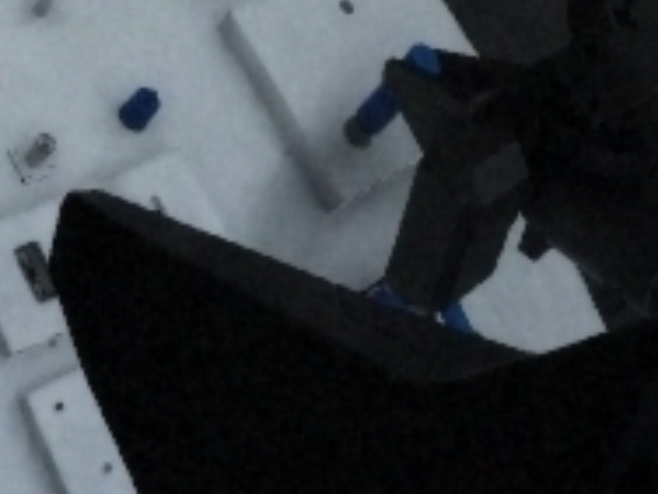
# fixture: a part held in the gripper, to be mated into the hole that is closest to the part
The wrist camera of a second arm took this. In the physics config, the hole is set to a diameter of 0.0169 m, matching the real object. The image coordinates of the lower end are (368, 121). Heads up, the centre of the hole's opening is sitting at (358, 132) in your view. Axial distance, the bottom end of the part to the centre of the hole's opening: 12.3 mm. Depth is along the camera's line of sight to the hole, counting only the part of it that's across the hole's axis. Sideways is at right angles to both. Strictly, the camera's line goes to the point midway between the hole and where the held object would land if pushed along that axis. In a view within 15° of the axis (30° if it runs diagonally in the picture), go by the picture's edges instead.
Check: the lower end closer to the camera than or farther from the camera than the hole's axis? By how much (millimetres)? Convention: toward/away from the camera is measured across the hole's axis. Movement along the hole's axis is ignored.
Unclear from this view: probably between 7.0 mm closer and 4.0 mm farther. A closer look or another angle would help.
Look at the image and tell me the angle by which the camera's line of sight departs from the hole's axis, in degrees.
48°
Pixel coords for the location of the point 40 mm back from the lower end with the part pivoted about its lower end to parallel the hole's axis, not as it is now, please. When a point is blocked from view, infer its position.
(418, 76)
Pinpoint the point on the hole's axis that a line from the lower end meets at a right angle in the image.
(372, 119)
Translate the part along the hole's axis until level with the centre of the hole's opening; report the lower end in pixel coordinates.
(353, 134)
